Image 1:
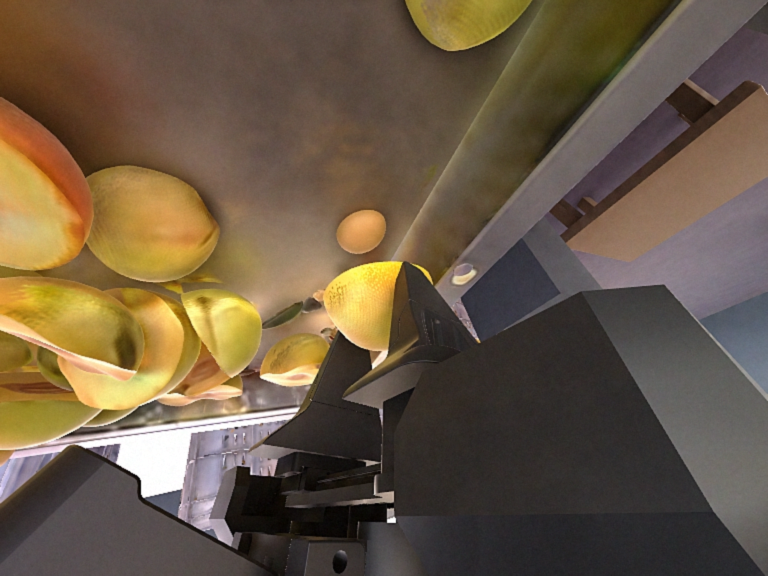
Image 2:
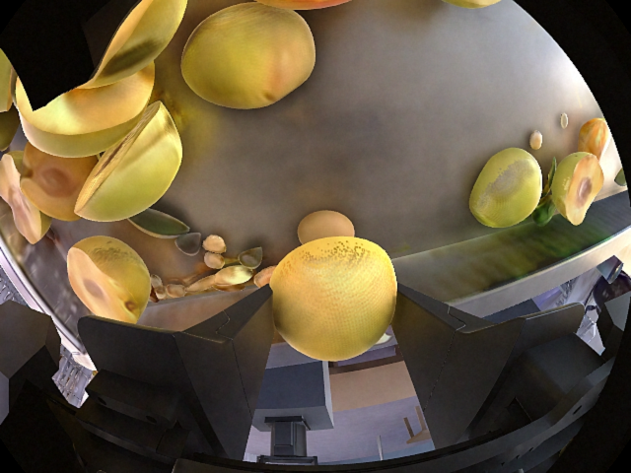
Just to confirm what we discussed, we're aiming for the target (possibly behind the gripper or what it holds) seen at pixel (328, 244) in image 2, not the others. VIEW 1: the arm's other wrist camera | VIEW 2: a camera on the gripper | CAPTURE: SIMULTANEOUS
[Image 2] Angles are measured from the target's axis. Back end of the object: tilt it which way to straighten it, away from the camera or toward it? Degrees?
Toward the camera, 3°
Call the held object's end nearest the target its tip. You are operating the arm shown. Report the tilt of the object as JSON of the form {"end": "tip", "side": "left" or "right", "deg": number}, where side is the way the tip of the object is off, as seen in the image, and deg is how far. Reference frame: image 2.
{"end": "tip", "side": "right", "deg": 3}
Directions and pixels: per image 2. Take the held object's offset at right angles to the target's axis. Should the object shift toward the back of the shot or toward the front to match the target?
Toward the front
